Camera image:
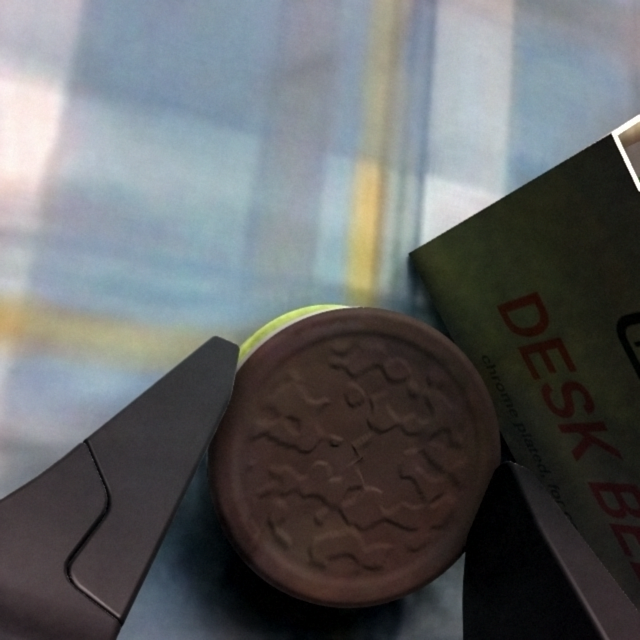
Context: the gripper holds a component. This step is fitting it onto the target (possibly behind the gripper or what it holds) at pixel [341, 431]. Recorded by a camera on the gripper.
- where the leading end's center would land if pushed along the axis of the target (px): [326, 451]
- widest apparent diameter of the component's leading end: 288 px
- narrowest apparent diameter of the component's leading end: 274 px
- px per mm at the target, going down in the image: 5.9
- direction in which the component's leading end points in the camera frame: [-0.19, -0.03, 0.98]

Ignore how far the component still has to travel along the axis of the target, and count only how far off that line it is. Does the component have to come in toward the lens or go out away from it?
out

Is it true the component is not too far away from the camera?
Yes
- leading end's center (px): [350, 449]

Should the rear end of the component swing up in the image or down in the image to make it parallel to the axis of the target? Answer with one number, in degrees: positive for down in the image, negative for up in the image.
-12

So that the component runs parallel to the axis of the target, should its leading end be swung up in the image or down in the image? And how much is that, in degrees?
12° down

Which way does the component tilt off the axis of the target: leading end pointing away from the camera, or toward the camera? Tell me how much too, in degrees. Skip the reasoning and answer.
10° away
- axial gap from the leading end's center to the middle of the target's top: 10.7 mm
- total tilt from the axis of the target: 16°
